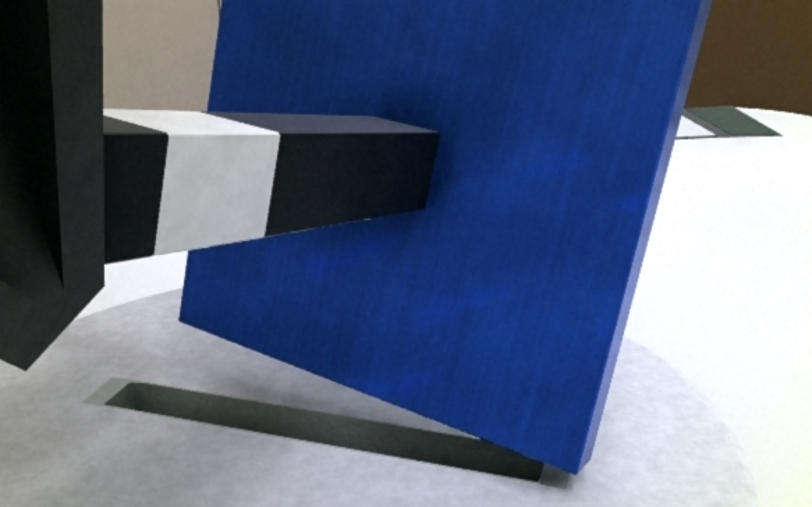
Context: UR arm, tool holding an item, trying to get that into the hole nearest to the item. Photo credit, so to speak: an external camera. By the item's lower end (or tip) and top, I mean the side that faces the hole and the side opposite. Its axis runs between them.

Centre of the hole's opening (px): [315, 426]
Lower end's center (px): [366, 385]
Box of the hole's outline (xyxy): [103, 380, 548, 482]
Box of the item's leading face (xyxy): [177, 314, 590, 476]
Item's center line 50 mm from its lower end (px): [424, 85]
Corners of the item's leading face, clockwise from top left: [177, 321], [204, 314], [590, 460], [576, 476]
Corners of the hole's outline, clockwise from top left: [103, 404], [131, 380], [548, 450], [538, 482]
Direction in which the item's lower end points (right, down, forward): [-0.18, 0.95, 0.25]
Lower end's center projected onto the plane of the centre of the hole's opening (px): [367, 420]
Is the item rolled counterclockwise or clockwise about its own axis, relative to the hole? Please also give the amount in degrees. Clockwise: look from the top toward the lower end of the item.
Clockwise, 11 degrees
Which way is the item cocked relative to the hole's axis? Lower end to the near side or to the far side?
Near side
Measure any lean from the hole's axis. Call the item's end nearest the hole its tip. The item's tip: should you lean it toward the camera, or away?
away
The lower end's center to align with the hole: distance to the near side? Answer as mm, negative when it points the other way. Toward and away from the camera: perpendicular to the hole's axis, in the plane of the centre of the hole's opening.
+1.2
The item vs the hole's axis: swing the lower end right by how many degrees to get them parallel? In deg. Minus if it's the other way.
+12
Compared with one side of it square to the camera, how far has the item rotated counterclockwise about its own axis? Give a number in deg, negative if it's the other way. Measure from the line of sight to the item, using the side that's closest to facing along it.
-26
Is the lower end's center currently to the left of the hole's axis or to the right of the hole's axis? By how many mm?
Right, 8.9 mm
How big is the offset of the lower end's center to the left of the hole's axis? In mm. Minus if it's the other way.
-8.9
